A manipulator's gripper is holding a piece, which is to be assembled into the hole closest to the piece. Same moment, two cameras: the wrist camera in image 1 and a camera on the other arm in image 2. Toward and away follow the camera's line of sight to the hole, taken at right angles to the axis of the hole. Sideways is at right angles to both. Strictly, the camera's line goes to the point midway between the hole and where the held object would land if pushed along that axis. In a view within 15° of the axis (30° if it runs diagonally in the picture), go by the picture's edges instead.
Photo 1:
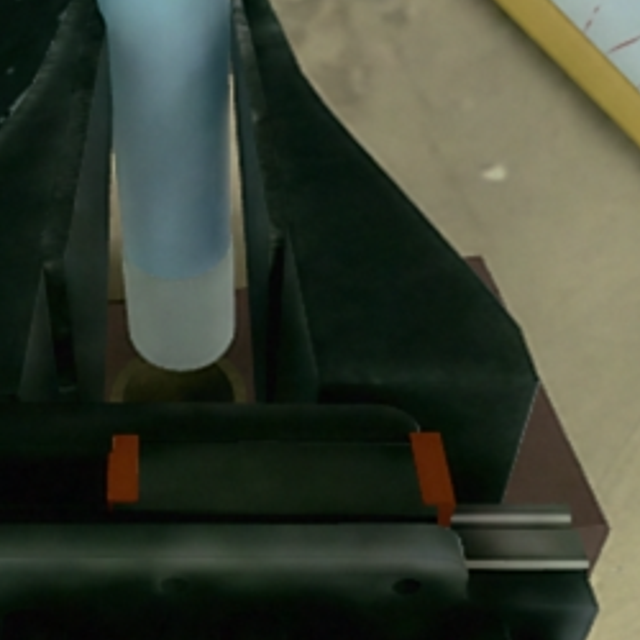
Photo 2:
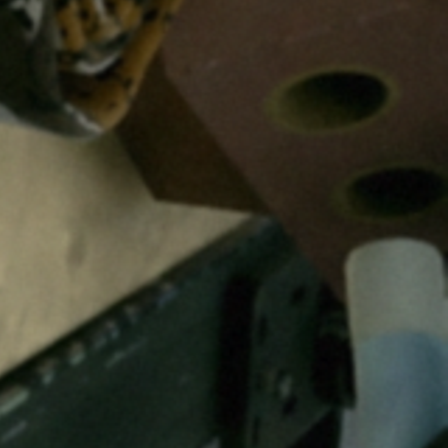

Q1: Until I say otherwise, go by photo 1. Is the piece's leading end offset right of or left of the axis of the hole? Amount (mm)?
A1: right, 2.1 mm
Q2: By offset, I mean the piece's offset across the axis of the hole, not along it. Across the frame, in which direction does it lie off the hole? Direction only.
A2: right
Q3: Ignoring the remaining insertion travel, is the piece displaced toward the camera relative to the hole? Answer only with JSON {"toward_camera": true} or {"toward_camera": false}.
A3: {"toward_camera": false}
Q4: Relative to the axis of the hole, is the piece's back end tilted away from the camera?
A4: yes
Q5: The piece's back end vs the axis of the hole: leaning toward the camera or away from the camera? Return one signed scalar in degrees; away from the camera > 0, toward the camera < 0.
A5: +3.4
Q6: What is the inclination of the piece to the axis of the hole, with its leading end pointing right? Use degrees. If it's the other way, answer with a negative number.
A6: -1.5
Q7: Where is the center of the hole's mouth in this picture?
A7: (178, 398)
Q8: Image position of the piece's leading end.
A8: (182, 333)
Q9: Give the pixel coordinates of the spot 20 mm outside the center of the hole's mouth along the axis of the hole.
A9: (171, 339)
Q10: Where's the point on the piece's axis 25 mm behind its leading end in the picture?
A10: (176, 242)
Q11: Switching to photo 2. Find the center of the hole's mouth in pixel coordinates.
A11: (393, 193)
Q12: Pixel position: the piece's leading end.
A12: (393, 257)
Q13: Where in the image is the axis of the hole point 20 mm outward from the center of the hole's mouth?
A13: (406, 263)
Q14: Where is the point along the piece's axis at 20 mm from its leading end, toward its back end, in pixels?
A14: (399, 330)
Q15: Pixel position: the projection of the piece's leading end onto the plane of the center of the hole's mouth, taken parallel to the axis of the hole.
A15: (381, 191)
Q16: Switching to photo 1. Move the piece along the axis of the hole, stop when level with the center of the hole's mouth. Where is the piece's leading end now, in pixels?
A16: (187, 388)
